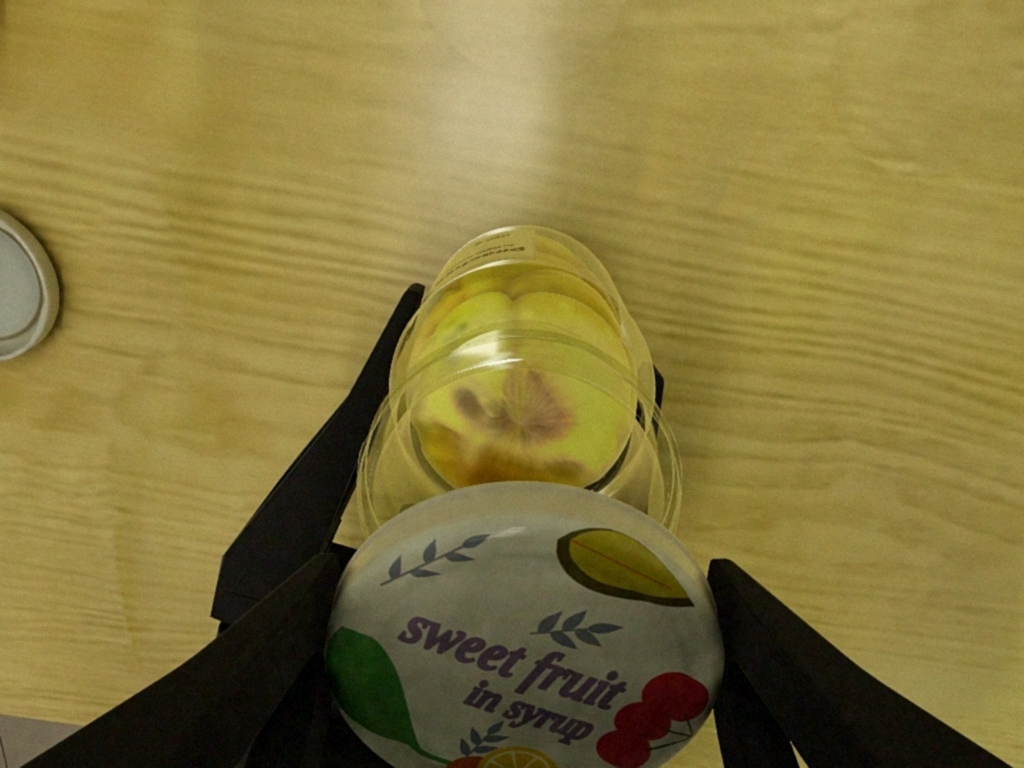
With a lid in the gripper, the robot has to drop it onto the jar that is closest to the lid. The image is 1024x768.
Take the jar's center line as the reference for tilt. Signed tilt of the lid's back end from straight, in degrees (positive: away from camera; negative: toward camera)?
+5°

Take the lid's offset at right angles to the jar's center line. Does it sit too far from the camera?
Yes.

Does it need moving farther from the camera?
No.

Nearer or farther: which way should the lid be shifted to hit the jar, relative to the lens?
Nearer

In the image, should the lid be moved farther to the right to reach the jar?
No

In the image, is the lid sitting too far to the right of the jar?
Yes

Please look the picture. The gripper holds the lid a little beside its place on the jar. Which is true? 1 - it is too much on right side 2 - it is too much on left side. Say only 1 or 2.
1
